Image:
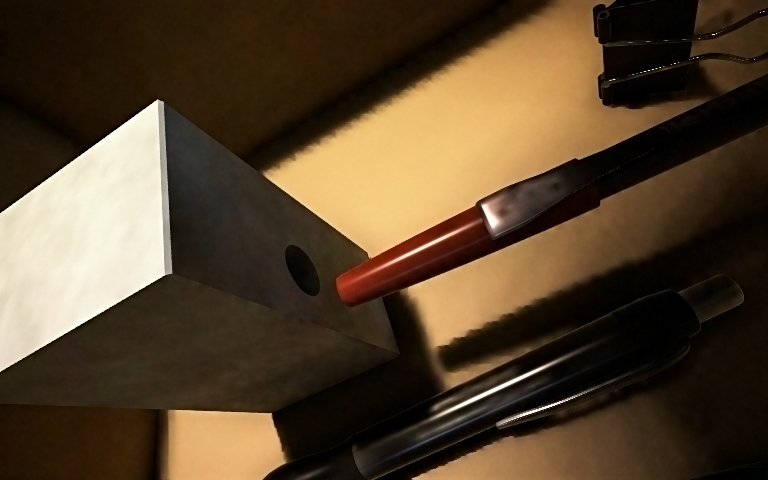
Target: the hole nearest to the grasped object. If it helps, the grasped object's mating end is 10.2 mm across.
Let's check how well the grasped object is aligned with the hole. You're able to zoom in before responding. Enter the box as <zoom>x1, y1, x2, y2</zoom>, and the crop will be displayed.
<zoom>250, 200, 480, 430</zoom>
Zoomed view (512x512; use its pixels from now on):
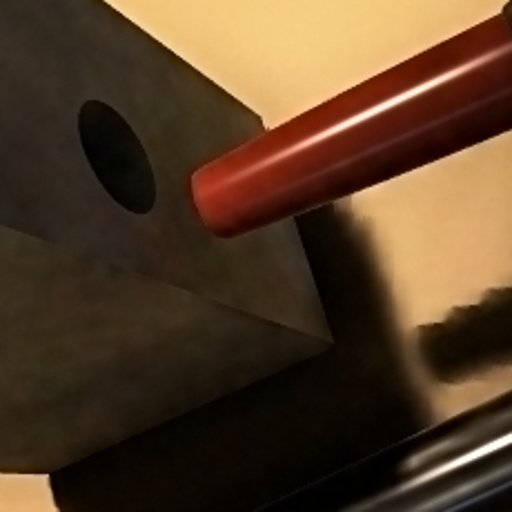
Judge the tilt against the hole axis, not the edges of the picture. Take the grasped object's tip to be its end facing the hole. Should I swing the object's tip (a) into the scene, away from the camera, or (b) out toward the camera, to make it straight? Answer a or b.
a
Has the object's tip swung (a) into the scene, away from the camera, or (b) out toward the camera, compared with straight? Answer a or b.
b
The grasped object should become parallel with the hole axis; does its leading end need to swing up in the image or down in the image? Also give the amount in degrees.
down, 2°
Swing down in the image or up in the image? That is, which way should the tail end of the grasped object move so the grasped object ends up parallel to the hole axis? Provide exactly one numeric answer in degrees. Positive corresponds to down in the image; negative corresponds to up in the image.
-2
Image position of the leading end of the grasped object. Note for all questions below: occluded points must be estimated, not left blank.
(208, 207)
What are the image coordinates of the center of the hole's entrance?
(118, 156)
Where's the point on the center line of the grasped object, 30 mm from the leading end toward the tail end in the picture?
(483, 82)
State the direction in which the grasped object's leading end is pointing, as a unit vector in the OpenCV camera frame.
[-0.88, 0.42, 0.21]
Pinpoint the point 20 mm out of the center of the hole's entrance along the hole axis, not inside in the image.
(286, 66)
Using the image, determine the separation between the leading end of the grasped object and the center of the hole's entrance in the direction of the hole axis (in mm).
6.0 mm
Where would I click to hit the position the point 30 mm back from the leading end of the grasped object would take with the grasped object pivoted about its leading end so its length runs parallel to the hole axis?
(477, 71)
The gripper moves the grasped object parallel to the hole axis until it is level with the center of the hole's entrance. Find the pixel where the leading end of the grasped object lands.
(158, 232)
